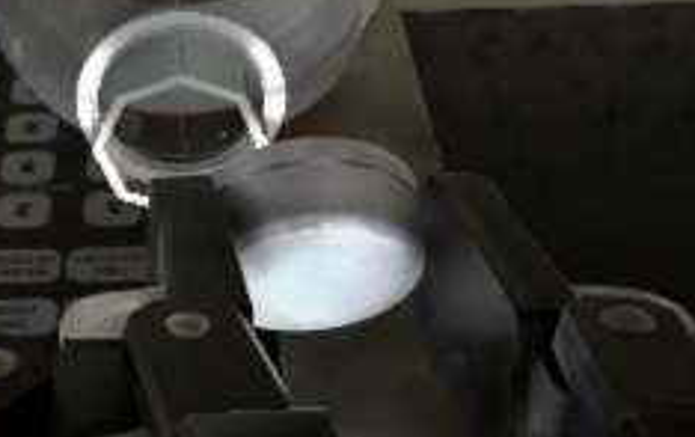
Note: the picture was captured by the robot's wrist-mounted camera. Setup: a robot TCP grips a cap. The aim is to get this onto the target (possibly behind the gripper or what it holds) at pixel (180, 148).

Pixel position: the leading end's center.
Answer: [303, 200]
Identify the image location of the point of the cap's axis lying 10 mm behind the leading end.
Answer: [313, 269]
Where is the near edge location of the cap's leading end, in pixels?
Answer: [302, 134]
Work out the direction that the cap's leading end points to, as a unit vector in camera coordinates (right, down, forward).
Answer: [-0.02, -0.83, 0.56]
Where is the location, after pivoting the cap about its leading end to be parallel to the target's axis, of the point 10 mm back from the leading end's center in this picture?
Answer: [310, 253]
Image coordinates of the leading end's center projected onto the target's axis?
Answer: [181, 195]
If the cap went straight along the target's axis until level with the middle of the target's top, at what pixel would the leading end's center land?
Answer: [296, 153]
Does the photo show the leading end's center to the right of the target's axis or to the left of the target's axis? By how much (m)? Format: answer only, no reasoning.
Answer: right, 0.0150 m
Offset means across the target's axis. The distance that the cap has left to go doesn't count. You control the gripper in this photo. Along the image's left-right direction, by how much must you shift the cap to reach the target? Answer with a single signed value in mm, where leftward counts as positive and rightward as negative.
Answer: +15.0 mm
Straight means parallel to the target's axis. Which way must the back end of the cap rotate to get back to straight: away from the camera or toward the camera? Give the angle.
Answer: Toward the camera, 17°
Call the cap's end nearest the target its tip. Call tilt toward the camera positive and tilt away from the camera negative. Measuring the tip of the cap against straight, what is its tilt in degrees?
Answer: +17°
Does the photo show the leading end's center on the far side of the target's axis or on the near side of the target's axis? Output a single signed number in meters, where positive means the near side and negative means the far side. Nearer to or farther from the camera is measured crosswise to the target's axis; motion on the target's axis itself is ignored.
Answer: -0.0026
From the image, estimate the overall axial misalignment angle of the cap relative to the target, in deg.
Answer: 18 degrees
